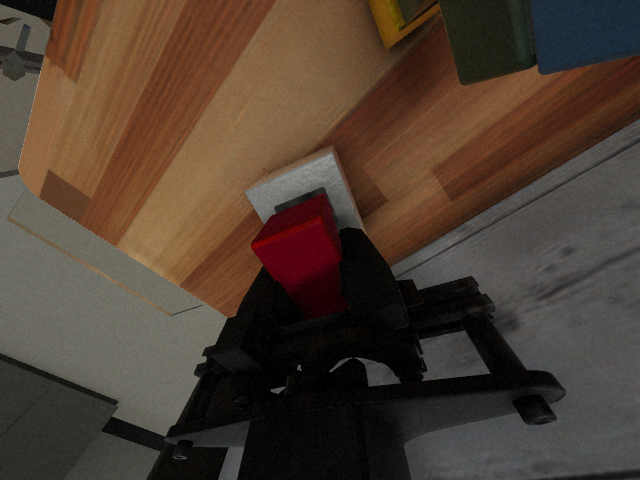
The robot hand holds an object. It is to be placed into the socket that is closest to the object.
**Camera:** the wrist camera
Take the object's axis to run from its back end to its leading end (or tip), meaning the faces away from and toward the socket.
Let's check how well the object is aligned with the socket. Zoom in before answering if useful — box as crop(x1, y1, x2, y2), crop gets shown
crop(200, 140, 380, 320)
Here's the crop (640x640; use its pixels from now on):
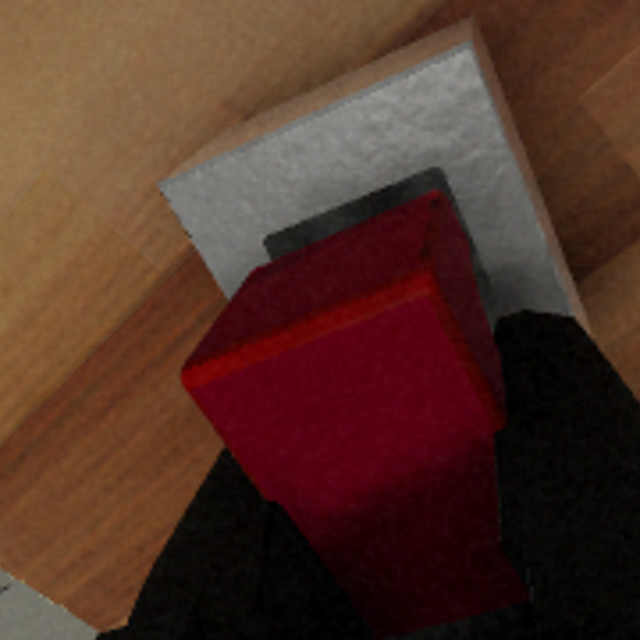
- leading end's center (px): (433, 395)
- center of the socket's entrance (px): (426, 361)
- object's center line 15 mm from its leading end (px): (428, 456)
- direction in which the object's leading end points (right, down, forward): [0.06, -0.50, 0.86]
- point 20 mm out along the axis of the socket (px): (416, 430)
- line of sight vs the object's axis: 33 degrees
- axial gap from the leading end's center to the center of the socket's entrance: 14.1 mm
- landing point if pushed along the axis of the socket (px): (438, 349)
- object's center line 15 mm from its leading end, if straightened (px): (427, 456)

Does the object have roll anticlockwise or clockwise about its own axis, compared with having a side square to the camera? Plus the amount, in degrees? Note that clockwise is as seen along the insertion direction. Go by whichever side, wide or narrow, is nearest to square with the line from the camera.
29 degrees anticlockwise

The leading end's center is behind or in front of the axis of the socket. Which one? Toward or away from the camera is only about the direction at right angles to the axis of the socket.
in front

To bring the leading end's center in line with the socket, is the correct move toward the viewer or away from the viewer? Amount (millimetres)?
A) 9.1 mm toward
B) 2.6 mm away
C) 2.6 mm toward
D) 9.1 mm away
B

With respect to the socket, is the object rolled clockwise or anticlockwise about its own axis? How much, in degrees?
1 degree anticlockwise
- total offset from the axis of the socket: 3.2 mm
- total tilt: 1 degree
